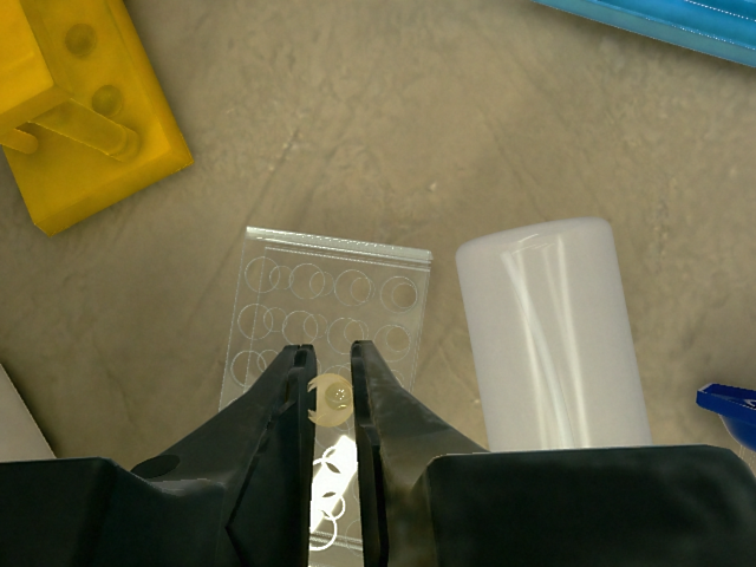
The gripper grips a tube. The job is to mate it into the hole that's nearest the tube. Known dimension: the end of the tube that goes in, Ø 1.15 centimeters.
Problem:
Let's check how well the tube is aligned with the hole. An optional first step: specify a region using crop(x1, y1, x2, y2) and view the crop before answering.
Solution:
crop(290, 320, 430, 460)
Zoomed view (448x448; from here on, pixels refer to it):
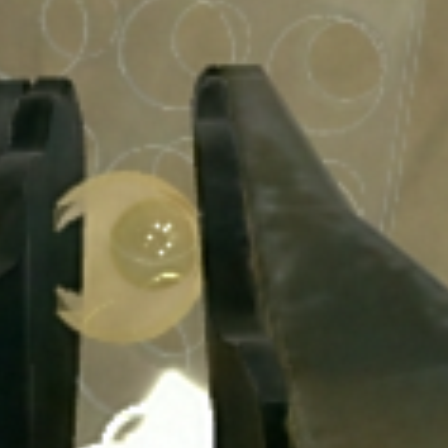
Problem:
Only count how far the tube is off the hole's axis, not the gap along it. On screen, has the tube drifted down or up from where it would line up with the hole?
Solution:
Down
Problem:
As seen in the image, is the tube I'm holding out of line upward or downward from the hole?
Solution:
downward
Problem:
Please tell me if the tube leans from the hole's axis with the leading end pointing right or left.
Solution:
left
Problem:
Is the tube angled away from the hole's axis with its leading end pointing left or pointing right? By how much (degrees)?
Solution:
9° left
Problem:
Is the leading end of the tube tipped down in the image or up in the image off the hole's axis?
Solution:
down
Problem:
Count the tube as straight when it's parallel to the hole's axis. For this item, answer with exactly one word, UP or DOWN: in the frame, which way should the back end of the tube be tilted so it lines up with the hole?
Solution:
DOWN
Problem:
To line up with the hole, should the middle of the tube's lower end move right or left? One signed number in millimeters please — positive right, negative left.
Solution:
-3.7
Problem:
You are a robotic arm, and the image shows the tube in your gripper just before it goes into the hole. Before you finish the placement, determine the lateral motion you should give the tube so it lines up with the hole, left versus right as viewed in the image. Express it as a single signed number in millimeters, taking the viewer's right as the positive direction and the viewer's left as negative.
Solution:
-3.7 mm
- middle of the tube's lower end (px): (156, 243)
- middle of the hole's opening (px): (153, 204)
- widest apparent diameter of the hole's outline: 115 px
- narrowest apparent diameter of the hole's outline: 110 px
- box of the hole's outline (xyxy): [98, 147, 208, 262]
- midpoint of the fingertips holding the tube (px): (122, 39)
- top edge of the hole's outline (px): (153, 147)
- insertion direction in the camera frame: [0.12, 0.03, 0.99]
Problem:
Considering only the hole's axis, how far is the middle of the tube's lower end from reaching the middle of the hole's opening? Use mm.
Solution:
Can't tell exactly from nearly end-on: about 6 to 29 mm. A look from the side would help.
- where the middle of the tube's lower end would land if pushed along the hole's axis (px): (183, 220)
